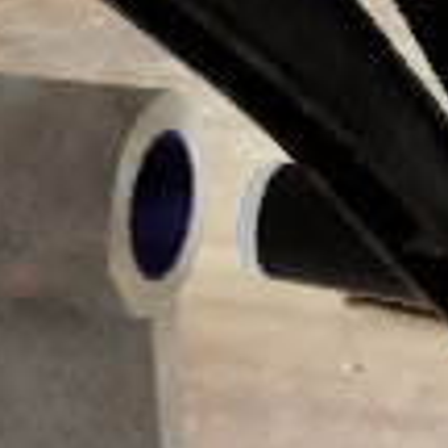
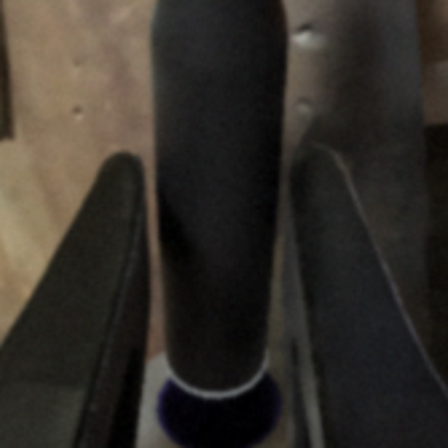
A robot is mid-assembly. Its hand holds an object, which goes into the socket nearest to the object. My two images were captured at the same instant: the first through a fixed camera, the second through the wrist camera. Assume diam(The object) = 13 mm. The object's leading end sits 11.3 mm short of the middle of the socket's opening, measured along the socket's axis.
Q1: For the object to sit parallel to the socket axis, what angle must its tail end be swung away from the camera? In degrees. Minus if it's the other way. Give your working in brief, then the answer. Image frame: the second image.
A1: Leading end at (215, 364)
50 mm back along its center line: (218, 93)
If it were straight, that would be at (183, 76)
The difference has a component of 18.4 px towards the camera
At about 6.51 px/mm, that's 18.4 / 6.51 = 2.8 mm
Its tail end leans asin(2.8 / 50) = 3° that way, so its leading end points away from the camera
=> 3
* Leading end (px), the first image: (253, 216)
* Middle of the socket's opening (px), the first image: (163, 206)
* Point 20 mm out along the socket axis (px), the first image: (328, 229)
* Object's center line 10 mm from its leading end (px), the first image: (336, 229)
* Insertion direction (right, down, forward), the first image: [-0.90, -0.18, 0.40]
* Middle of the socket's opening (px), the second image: (219, 405)
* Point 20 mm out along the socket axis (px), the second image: (209, 323)
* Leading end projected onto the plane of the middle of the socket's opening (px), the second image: (220, 408)
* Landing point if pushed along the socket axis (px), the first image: (161, 204)
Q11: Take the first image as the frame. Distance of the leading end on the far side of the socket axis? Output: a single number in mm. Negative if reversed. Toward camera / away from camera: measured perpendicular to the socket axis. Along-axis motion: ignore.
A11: -0.6
